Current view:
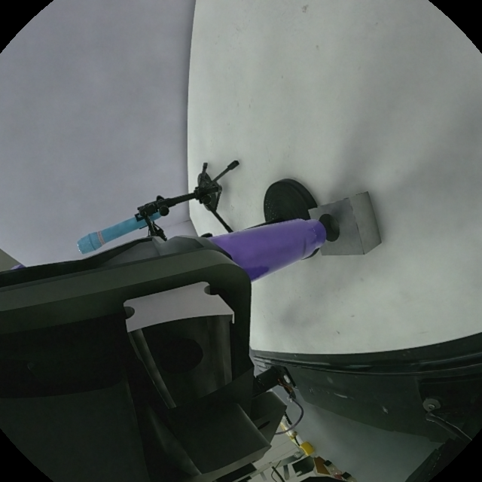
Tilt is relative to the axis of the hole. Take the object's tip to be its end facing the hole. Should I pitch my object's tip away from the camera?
No.
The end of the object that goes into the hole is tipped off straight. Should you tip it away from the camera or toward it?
toward
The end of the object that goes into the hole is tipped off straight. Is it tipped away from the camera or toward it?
away
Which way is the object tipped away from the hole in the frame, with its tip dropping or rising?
dropping
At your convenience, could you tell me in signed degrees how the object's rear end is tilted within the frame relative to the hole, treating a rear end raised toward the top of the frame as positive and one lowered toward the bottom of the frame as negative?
+2.5°
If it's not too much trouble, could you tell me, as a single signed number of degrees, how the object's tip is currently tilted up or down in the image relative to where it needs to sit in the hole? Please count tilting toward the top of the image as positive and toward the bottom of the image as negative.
-2.5°
